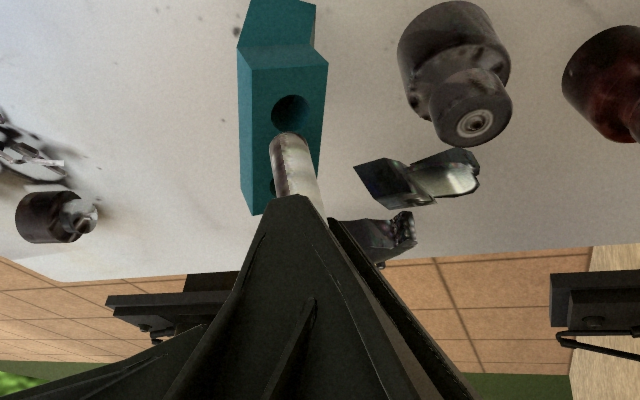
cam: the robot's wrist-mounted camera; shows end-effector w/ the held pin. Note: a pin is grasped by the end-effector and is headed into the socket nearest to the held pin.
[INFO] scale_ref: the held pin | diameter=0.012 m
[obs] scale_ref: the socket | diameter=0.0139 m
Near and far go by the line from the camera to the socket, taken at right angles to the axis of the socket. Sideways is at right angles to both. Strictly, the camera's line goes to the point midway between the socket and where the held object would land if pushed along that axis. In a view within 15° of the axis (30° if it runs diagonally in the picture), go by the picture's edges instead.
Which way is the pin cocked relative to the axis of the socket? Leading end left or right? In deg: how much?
13 degrees right
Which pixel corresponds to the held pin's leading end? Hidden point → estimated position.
x=287, y=144
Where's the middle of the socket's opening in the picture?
x=290, y=113
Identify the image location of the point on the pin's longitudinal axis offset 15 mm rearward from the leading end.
x=294, y=178
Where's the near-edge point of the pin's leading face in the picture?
x=278, y=131
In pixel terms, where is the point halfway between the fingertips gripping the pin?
x=328, y=206
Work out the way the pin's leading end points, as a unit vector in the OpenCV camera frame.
[-0.19, -0.74, 0.64]
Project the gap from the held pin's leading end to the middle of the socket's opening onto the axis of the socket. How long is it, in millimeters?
14.3 mm
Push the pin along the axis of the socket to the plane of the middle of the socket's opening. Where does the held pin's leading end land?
x=274, y=122
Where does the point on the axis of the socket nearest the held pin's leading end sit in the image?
x=305, y=134
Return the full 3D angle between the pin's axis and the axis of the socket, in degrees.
14
